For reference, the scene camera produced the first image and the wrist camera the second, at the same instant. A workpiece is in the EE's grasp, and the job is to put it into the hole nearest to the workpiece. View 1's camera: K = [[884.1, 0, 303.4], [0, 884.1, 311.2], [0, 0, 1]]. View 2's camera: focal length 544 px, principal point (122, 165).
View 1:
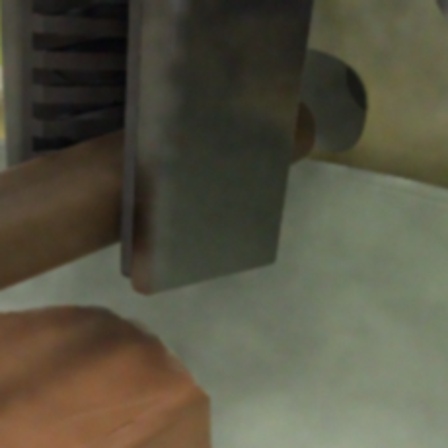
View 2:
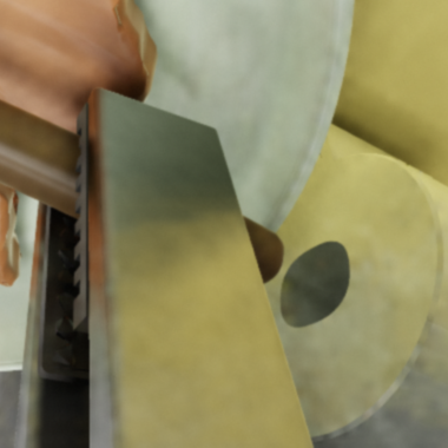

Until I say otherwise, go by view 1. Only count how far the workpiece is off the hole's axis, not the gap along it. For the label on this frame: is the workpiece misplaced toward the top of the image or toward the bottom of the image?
Bottom
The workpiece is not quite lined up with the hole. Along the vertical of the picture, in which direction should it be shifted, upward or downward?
Upward
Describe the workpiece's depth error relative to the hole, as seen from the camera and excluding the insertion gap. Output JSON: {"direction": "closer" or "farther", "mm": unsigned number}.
{"direction": "closer", "mm": 0.9}
